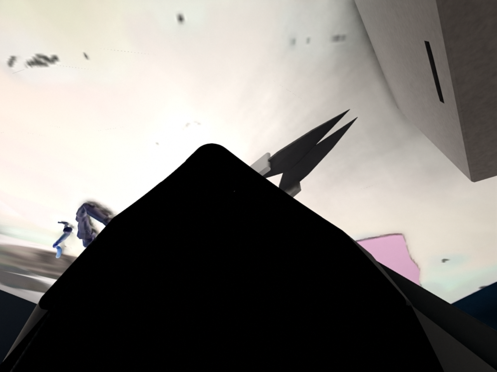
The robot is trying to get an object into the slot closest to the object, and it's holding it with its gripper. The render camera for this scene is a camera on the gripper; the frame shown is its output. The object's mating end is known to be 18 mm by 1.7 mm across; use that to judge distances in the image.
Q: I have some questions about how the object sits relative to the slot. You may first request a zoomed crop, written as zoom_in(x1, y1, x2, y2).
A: zoom_in(237, 0, 497, 260)
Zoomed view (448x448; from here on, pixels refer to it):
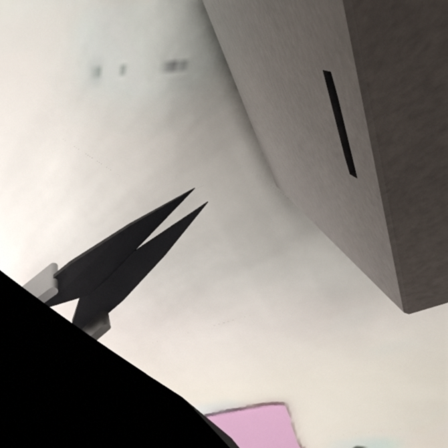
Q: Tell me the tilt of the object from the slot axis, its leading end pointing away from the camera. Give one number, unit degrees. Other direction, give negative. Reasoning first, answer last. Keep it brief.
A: If it were straight, the object would be seen about 89° from end-on
It's seen about 91° from end-on
Its tail end leans 91 - 89 = 2° farther from the camera, so its leading end points closer to the camera
Answer: -2
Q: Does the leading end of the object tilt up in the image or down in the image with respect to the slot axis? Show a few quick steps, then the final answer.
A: Leading end at (201, 194)
30 mm back along its center line: (85, 291)
If it were straight, that would be at (71, 273)
The difference has a component of 22.3 px down in the image
At about 4.16 px/mm, that's 22.3 / 4.16 = 5.4 mm
Its tail end leans asin(5.4 / 30) = 10° that way, so its leading end points up in the image
Answer: Up
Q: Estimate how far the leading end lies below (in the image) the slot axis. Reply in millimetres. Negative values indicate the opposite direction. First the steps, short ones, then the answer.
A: Leading end at (201, 194), slot at (341, 128)
Gap along the axis ≈ 19.3 mm
Pushed straight in, it lands at (334, 114)
Its miss has a component of 15.3 px up in the image
Scale that way ≈ 6.56 px/mm
Offset = 15.3 / 6.56 = 2.3 mm
Answer: -2.3
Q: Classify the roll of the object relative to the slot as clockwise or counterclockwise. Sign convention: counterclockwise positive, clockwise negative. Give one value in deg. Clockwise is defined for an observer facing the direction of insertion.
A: -5
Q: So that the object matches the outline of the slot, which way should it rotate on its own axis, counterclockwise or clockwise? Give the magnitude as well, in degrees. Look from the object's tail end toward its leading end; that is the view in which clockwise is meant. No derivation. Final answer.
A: 5 deg counterclockwise
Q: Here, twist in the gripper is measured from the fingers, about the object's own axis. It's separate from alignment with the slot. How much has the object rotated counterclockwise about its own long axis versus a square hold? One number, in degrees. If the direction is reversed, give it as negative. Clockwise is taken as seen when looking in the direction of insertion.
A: -12
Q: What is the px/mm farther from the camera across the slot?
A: 2.8
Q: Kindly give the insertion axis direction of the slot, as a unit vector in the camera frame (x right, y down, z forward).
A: [0.72, -0.41, -0.56]
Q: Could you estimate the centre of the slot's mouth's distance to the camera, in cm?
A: 7.5 cm
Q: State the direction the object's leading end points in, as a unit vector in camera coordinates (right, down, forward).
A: [0.60, -0.55, -0.58]
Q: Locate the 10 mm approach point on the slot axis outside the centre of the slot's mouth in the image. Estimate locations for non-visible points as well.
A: (265, 172)
